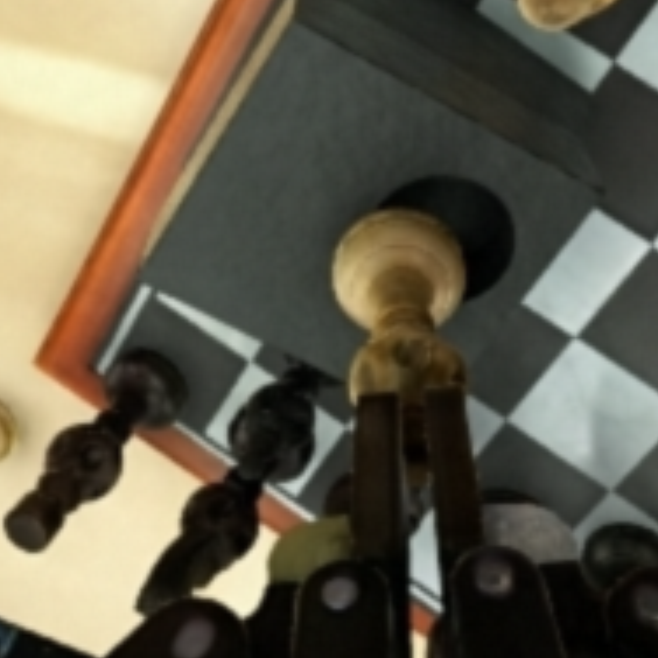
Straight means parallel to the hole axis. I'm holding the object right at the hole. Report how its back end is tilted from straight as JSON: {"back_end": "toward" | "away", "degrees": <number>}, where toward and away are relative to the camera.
{"back_end": "toward", "degrees": 2}

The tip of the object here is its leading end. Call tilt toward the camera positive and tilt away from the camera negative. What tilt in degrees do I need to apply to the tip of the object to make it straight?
+2°

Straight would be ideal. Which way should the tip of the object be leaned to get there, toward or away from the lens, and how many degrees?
Toward the lens, 2°

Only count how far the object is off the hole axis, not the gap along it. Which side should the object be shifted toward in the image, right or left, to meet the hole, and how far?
Right, 9.8 mm
